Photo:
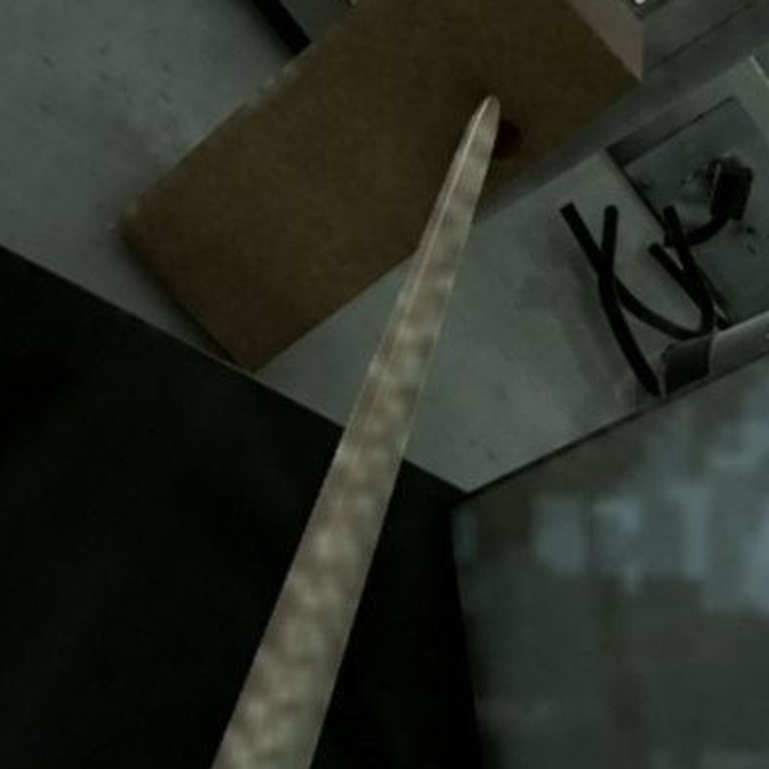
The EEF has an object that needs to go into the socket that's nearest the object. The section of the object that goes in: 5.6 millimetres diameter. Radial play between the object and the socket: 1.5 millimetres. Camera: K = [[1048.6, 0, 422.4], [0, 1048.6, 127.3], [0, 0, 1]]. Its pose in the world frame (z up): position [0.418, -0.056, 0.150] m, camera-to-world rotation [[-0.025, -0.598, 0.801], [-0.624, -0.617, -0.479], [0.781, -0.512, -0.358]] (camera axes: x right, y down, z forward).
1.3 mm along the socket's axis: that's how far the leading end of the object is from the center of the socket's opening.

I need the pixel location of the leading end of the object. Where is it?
x=492, y=100
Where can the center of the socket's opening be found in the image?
x=500, y=140
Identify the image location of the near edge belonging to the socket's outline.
x=508, y=121
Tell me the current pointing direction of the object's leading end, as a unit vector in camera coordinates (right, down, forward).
[0.17, -0.35, 0.92]
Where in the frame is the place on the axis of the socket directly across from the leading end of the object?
x=499, y=142
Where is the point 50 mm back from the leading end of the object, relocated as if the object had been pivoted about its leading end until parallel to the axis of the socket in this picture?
x=446, y=205
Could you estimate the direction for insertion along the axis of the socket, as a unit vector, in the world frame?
[0.93, -0.36, 0.00]
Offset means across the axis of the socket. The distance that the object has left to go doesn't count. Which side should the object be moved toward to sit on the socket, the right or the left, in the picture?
right
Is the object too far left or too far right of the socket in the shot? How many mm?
Left, 4.4 mm
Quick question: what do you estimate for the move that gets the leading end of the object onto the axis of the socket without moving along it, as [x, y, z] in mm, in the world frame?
[-2.8, -7.3, -3.8]
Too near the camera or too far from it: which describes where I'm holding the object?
Too near the camera.
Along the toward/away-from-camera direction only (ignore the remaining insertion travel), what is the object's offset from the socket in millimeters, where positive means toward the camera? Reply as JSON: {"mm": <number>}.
{"mm": 7.5}
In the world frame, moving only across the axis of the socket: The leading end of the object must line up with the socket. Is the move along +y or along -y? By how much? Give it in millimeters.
-y, 7.3 mm
